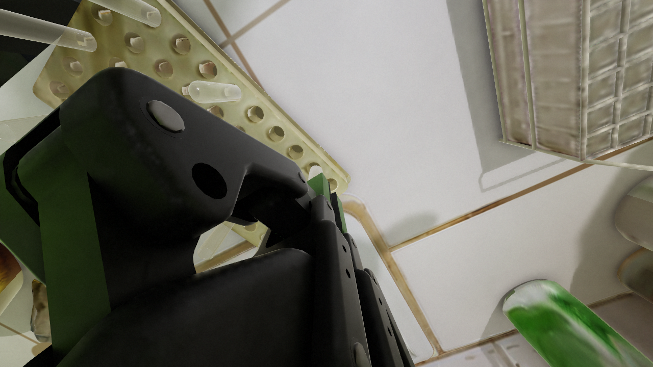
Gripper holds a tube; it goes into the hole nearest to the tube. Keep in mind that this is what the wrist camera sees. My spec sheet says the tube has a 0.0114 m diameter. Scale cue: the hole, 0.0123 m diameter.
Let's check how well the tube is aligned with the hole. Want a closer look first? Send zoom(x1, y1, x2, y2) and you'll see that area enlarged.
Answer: zoom(270, 120, 370, 220)
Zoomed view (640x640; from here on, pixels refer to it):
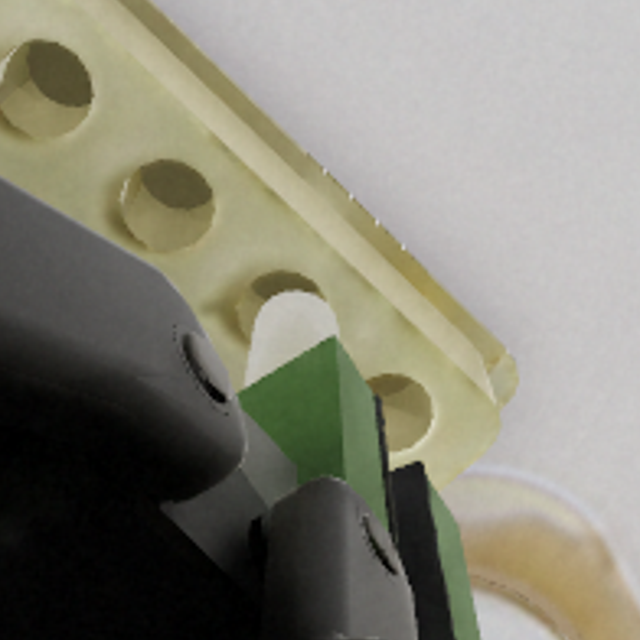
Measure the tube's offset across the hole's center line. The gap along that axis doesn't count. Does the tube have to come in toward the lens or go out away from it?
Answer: in
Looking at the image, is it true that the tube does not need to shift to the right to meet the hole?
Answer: Yes
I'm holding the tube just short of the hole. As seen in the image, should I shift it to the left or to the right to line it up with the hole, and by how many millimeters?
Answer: To the left, 2 mm
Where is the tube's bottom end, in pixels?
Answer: x=296, y=329
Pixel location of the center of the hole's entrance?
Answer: x=283, y=313
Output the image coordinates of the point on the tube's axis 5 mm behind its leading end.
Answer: x=295, y=342
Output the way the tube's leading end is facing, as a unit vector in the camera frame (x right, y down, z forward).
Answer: [-0.02, -0.39, 0.92]
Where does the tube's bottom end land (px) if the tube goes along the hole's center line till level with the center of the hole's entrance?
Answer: x=296, y=326
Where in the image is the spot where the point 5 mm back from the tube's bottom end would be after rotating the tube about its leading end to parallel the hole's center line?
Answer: x=296, y=342
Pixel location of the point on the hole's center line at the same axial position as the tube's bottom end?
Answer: x=283, y=316
